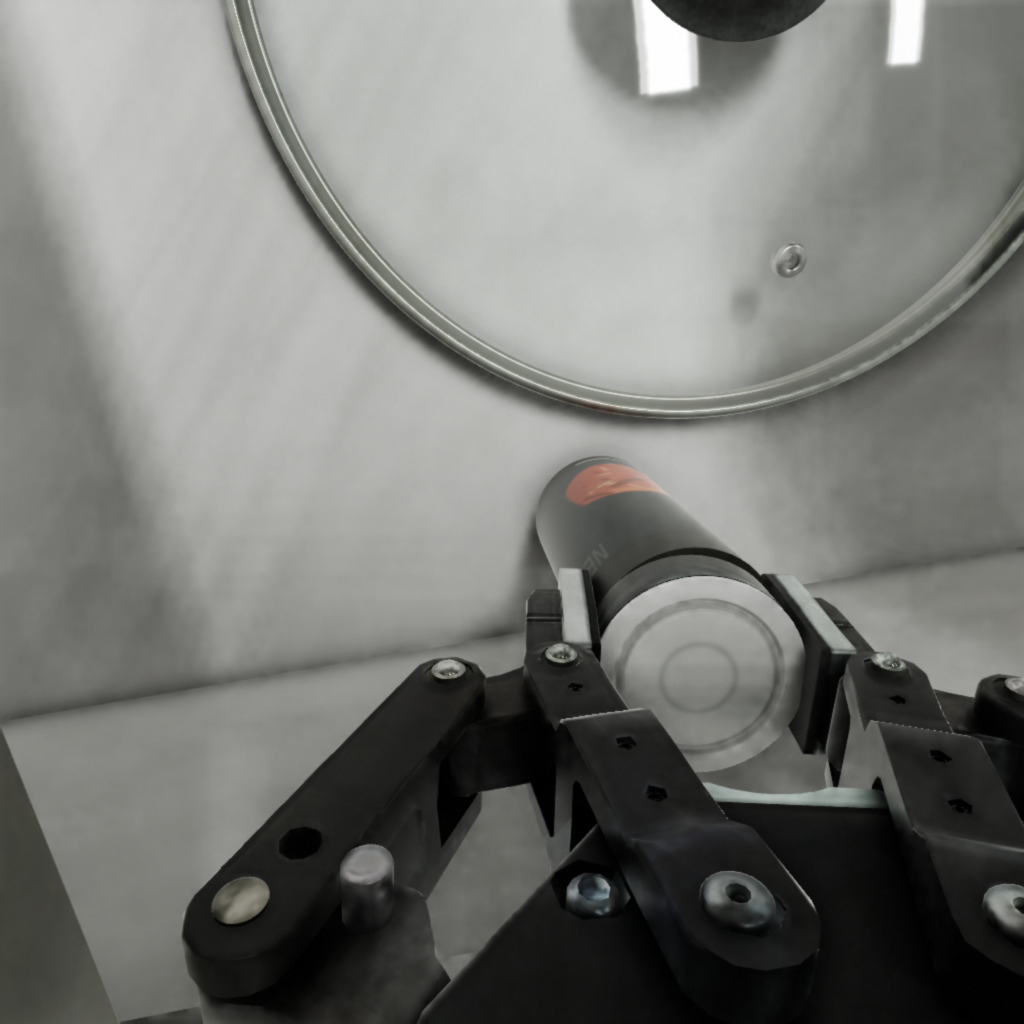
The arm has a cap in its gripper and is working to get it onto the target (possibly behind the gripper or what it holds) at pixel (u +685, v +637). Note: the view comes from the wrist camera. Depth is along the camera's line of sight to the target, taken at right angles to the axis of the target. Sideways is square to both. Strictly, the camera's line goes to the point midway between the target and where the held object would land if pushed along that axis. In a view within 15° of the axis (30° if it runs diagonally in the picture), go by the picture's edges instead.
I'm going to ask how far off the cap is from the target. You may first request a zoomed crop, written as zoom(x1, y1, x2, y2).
zoom(480, 520, 800, 840)
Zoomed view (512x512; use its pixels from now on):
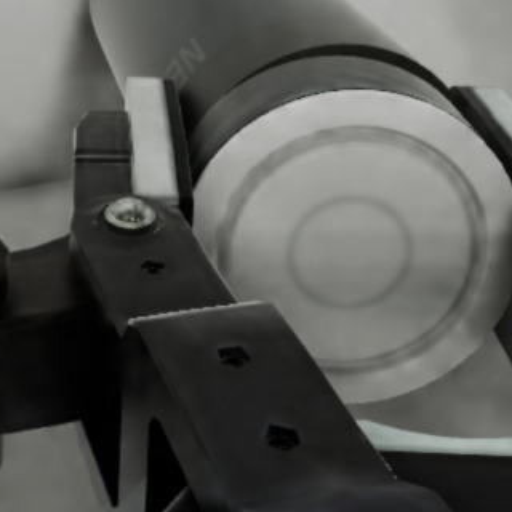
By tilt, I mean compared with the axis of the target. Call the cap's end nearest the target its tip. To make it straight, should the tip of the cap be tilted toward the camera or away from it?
The tip should be tilted 6° toward the camera.
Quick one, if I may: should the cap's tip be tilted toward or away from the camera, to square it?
Toward
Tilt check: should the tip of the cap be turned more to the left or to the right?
left
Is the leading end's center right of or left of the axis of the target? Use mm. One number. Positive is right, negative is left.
-1.5
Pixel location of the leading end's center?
x=327, y=206
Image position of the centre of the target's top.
x=329, y=188
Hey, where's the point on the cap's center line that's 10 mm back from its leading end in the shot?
x=344, y=242
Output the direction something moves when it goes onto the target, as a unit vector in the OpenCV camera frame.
[-0.10, -0.29, 0.95]
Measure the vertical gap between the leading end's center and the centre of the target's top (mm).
4.2 mm
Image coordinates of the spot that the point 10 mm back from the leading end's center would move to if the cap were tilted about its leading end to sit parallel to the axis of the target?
x=354, y=245
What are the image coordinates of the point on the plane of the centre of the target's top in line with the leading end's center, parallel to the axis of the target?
x=316, y=190
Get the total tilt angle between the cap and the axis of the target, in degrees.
7°
